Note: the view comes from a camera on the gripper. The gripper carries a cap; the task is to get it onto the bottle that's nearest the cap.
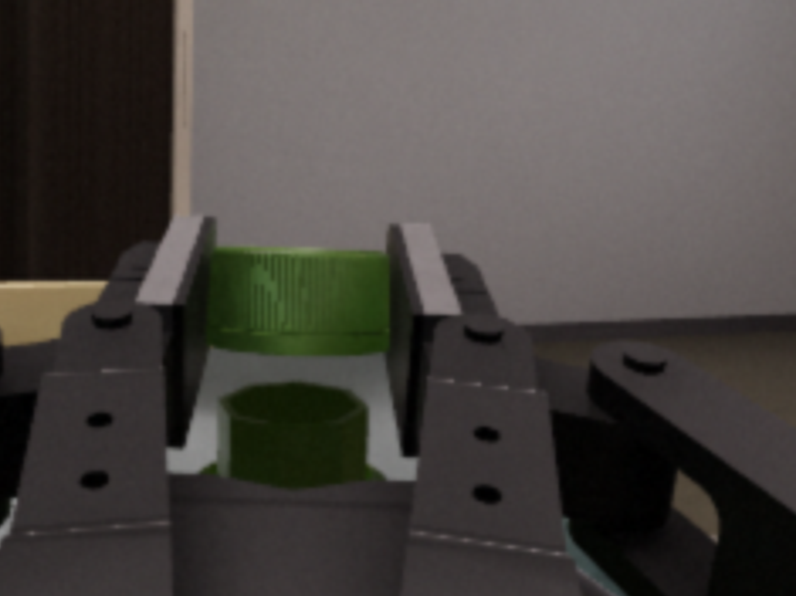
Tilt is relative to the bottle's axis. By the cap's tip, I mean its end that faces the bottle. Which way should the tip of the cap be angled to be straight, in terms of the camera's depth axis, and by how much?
Away from the camera, 8°
